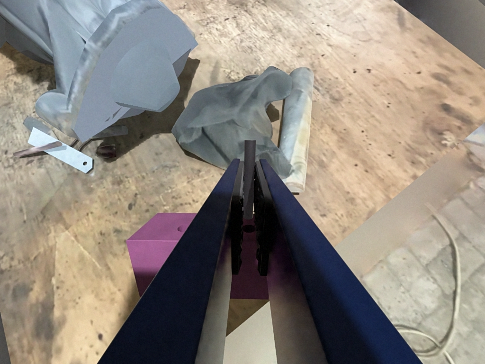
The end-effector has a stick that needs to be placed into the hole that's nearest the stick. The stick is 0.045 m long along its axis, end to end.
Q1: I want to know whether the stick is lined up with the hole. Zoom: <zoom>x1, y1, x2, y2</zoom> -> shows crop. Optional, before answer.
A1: <zoom>210, 170, 310, 270</zoom>
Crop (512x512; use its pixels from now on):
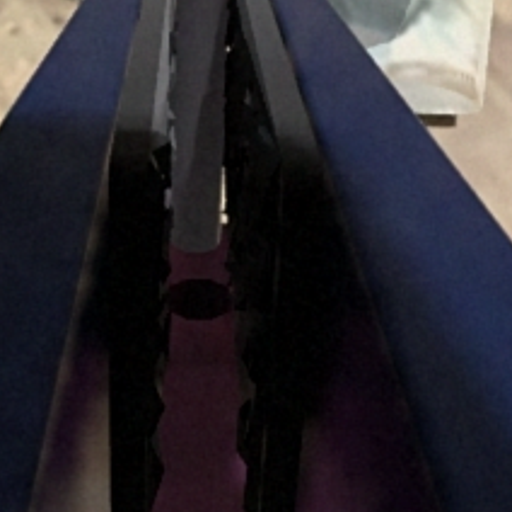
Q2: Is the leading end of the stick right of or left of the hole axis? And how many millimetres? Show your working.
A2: Leading end at (195, 239), hole at (198, 298)
Gap along the axis ≈ 10.5 mm
Pushed straight in, it lands at (194, 317)
Its miss has a component of 4.0 px left
Scale that way ≈ 8.03 px/mm
Offset = 4.0 / 8.03 = 0.5 mm
Answer: Left, 0.5 mm
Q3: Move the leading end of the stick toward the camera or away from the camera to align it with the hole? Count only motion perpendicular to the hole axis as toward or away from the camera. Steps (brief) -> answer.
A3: Leading end at (195, 239), hole at (198, 298)
Gap along the axis ≈ 10.5 mm
Pushed straight in, it lands at (194, 317)
Its miss has a component of 19.0 px toward the camera
Scale that way ≈ 4.65 px/mm
Offset = 19.0 / 4.65 = 4.1 mm
Answer: Away
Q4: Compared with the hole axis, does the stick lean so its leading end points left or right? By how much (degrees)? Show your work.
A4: Leading end at (195, 239)
20 mm back along its center line: (199, 79)
If it were straight, that would be at (196, 78)
The difference has a component of 3.3 px right
At about 9.01 px/mm, that's 3.3 / 9.01 = 0.4 mm
Its back end leans asin(0.4 / 20) = 1° that way, so its leading end points left
Answer: Left, 1°
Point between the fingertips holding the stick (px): (200, 61)
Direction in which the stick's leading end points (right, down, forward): [-0.01, 0.95, 0.31]
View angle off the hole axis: 57°
